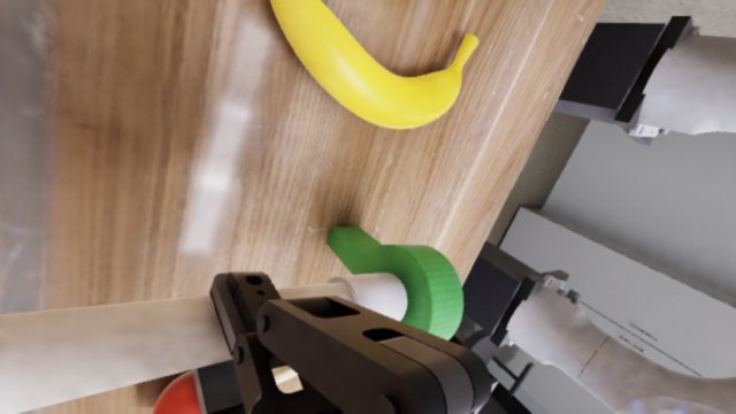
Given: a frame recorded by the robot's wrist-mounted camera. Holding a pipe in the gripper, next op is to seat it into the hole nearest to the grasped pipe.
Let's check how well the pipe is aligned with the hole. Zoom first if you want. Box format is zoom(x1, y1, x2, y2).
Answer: zoom(320, 270, 440, 390)
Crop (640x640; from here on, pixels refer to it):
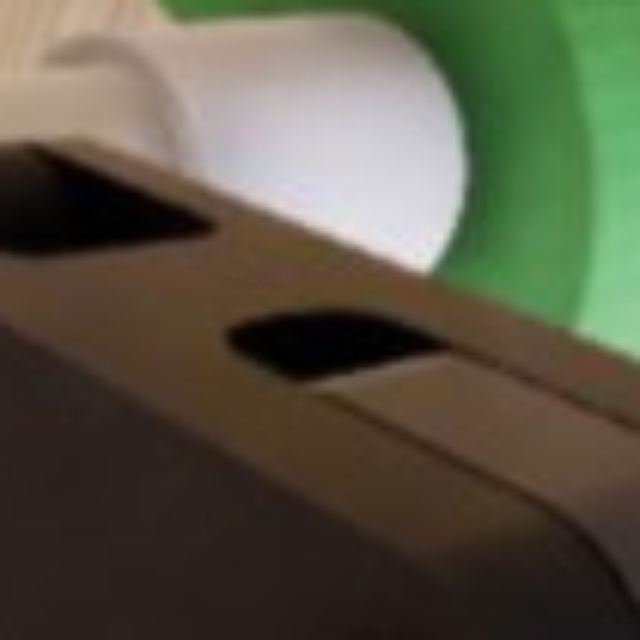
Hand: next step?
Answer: Tilt the pipe's back end 6 deg farther from the camera, pivoting on its leading end. Move the pipe 4.6 mm farther from the camera. Then push it straight in.
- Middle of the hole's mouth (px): [365, 153]
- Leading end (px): [357, 151]
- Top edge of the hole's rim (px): [343, 18]
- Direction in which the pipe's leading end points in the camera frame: [0.68, 0.10, 0.72]
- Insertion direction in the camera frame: [0.75, 0.08, 0.65]
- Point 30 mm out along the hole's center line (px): [186, 181]
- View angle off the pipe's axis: 40 deg
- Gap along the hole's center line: 5.8 mm
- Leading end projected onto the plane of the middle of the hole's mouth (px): [389, 146]
